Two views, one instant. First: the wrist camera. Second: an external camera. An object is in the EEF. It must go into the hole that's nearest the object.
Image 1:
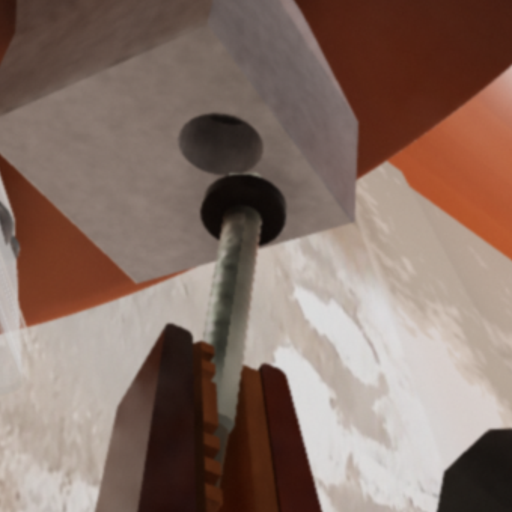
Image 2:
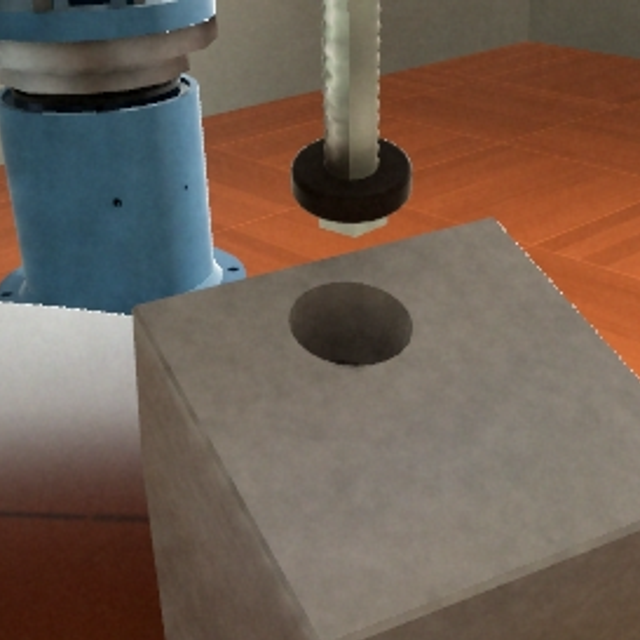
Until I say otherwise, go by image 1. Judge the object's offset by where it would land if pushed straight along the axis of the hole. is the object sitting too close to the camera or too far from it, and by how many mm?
too close to the camera, 2.1 mm

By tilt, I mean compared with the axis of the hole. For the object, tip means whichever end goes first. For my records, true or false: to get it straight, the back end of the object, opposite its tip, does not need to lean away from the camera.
False

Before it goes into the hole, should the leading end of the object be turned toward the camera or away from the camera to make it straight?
toward

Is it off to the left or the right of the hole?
right

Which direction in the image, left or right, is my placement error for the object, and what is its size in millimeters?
Right, 5.8 mm

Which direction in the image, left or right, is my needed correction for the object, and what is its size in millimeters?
Left, 5.8 mm
